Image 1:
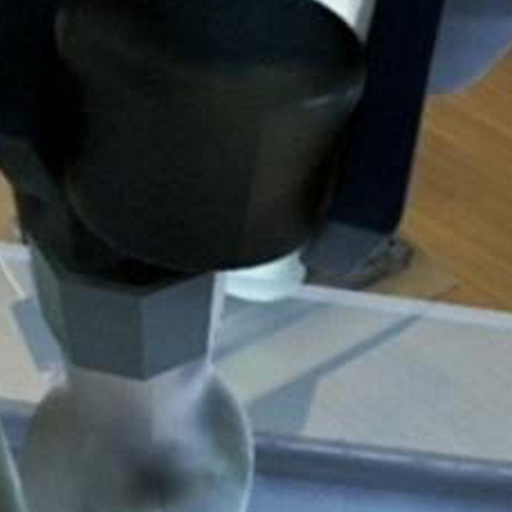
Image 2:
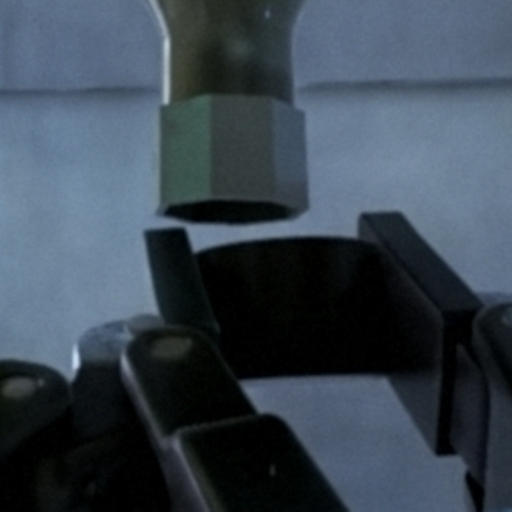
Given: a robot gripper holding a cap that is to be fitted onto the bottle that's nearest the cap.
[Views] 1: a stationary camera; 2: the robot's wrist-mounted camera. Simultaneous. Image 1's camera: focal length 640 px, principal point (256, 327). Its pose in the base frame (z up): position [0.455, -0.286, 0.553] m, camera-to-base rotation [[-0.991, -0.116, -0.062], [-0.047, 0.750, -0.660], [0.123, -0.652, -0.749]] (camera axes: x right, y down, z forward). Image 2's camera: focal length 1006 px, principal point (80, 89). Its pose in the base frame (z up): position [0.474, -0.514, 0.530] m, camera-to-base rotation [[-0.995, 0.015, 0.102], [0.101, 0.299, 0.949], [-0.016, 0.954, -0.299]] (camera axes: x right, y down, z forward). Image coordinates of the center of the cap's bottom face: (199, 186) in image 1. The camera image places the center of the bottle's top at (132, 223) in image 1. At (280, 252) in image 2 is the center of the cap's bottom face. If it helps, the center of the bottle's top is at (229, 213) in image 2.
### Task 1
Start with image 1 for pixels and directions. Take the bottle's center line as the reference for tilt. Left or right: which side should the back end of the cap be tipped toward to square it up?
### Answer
Left
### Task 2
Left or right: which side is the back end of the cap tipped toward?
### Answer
Right
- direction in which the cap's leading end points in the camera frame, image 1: [-0.18, 0.65, 0.74]
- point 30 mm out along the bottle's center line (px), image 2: (234, 406)
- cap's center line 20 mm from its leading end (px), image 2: (294, 382)
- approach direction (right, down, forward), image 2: [0.02, -0.95, 0.30]
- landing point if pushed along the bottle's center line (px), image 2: (279, 212)
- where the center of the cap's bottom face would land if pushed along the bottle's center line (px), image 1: (196, 227)
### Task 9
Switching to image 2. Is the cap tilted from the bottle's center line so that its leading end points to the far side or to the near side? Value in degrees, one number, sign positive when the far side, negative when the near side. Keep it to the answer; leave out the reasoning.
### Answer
0.4
